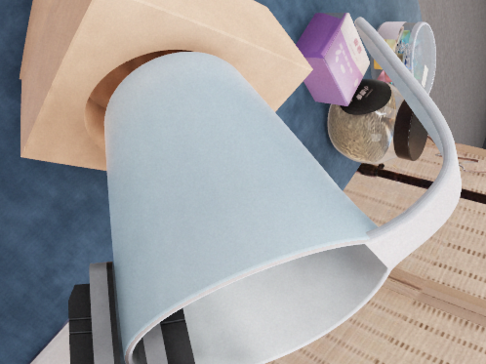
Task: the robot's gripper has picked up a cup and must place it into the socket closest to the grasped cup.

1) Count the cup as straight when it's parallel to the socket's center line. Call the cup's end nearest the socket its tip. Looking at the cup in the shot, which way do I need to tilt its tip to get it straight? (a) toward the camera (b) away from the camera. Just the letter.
a
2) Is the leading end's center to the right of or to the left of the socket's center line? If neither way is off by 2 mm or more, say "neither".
Right
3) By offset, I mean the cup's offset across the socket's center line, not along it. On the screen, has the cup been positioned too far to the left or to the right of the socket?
It has been positioned too far to the right.
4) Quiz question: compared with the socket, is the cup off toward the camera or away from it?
Toward it
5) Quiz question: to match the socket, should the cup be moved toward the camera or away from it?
Away from it
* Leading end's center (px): (177,115)
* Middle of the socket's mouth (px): (161,111)
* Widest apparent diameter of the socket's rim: 154 px
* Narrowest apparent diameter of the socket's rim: 104 px
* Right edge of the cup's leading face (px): (245,91)
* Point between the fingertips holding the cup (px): (124,294)
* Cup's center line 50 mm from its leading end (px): (212,199)
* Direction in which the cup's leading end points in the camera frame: [-0.23, -0.60, 0.76]
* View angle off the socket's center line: 48 degrees
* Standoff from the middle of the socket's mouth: 8.3 mm
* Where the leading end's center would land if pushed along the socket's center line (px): (173,102)
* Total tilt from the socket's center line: 10 degrees
